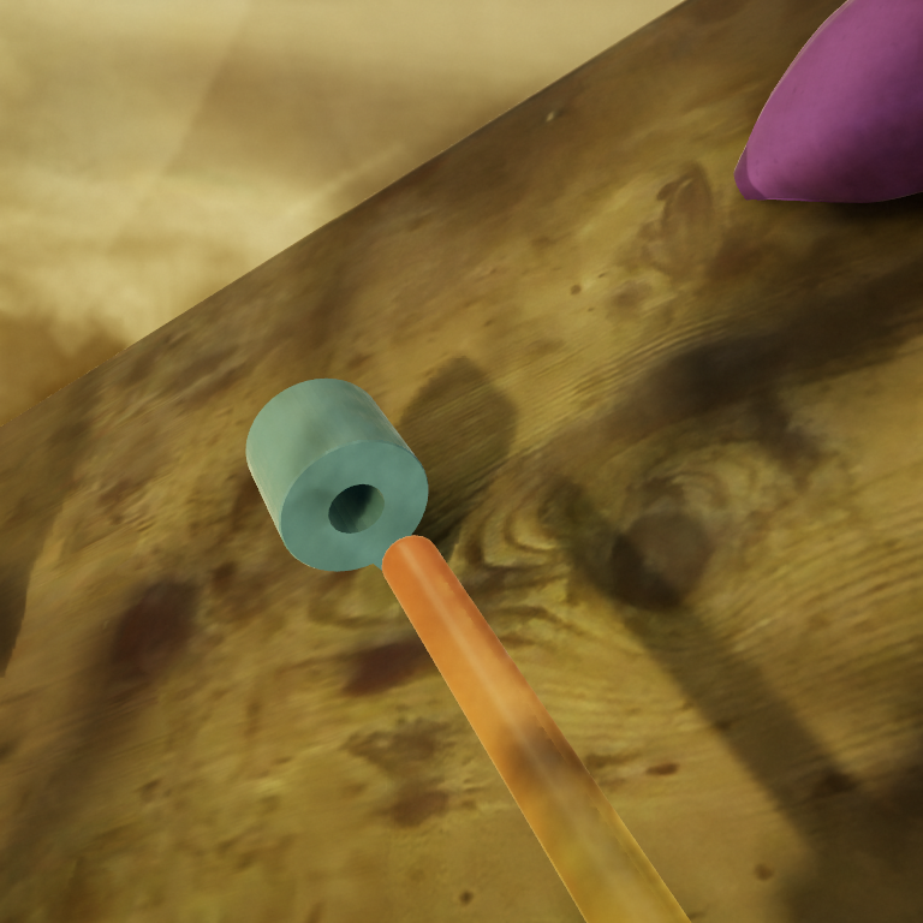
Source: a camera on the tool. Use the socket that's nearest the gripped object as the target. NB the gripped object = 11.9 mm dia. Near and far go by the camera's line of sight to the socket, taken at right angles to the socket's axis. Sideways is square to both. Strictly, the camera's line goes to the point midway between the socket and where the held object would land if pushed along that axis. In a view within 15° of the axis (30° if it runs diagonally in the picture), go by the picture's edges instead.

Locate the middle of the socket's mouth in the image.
(356, 509)

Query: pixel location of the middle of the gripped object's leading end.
(404, 553)

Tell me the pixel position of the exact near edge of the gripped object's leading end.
(394, 536)

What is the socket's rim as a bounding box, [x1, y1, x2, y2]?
[328, 484, 384, 533]

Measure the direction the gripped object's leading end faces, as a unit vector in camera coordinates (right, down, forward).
[-0.42, -0.52, 0.74]

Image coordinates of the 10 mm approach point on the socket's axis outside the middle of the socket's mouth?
(371, 533)

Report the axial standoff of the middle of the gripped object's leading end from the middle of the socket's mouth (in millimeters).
32.4 mm

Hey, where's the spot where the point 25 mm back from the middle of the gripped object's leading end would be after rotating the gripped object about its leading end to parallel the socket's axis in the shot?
(455, 633)

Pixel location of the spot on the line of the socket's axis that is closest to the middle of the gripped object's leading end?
(407, 593)

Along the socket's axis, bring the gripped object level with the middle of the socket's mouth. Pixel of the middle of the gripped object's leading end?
(353, 471)

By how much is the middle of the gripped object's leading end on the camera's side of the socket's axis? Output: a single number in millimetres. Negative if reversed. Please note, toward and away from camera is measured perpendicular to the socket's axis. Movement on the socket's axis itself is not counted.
10.5

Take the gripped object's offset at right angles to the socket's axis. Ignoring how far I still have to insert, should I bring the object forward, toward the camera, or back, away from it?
I should bring it back.

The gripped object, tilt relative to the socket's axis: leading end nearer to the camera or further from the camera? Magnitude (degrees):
nearer, 0.7°
